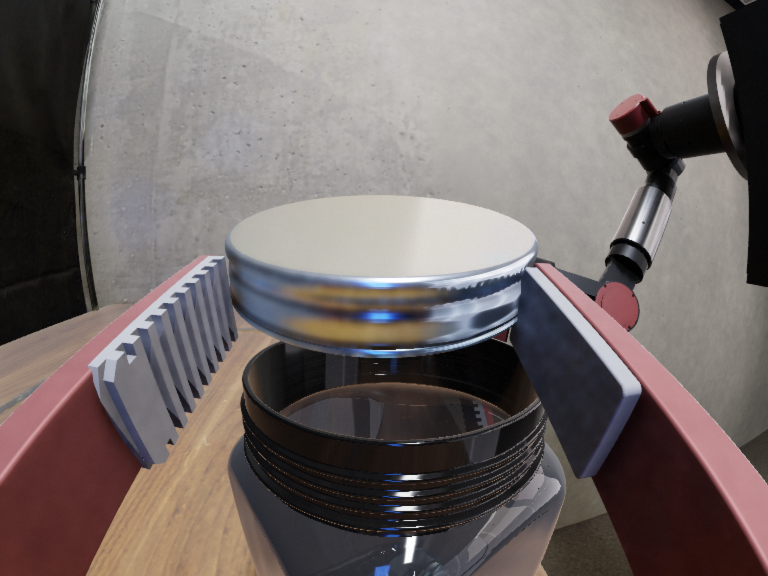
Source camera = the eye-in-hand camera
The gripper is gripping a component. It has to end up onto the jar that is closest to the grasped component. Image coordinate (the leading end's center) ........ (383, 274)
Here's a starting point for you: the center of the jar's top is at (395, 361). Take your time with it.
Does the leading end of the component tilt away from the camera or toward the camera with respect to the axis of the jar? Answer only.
away

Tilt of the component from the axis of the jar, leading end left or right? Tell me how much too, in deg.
0 degrees

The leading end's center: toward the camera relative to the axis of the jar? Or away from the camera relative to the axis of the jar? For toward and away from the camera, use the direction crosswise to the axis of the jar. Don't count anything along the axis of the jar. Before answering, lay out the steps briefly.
Leading end at (383, 274), jar at (395, 361)
Gap along the axis ≈ 20.4 mm
Pushed straight on, it lands at (382, 344)
Its miss has a component of 17.1 px away from the camera
Scale that way ≈ 1.17 px/mm
Offset = 17.1 / 1.17 = 14.6 mm
=> away

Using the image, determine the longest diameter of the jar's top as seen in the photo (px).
308 px

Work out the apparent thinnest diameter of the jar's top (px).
119 px

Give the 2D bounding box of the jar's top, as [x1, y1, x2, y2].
[240, 324, 549, 444]

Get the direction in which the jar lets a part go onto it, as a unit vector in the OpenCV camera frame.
[-0.01, 0.99, 0.15]

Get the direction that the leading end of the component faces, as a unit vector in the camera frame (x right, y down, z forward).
[-0.01, 0.91, 0.41]

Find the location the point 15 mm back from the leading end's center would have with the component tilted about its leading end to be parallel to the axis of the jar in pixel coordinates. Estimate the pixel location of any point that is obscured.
(383, 221)
